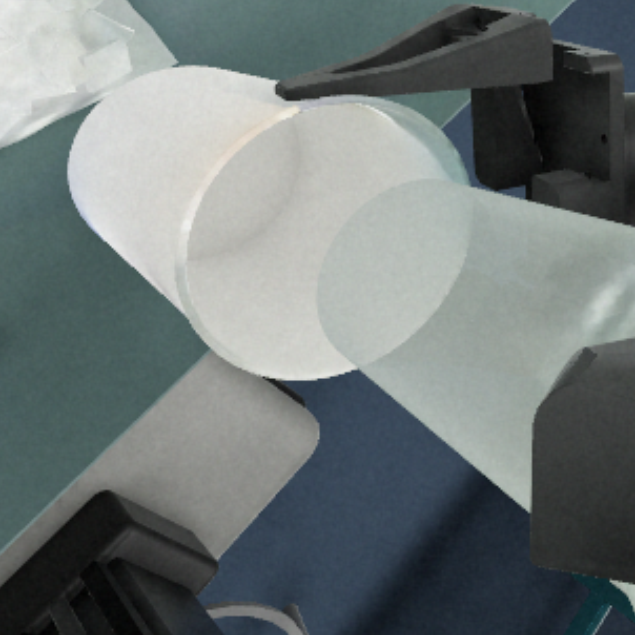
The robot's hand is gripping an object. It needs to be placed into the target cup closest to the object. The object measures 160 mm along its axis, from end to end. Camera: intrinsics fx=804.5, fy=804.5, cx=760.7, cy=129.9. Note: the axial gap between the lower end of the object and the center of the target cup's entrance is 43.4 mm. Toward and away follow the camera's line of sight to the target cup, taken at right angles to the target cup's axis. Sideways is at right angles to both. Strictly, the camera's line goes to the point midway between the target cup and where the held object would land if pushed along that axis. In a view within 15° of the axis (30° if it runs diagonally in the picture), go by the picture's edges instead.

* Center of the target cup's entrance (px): (346, 238)
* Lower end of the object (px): (415, 273)
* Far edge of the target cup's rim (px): (446, 288)
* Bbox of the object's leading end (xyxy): [315, 178, 496, 367]
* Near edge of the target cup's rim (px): (218, 172)
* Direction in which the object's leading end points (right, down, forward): [-0.81, -0.18, 0.56]
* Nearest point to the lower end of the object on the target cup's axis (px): (424, 277)
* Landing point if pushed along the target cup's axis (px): (337, 233)
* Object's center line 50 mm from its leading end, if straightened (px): (531, 331)
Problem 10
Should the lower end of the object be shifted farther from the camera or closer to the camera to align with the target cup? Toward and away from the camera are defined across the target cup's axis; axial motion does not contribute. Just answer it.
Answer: Farther
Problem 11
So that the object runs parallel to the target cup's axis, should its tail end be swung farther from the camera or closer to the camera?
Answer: Closer
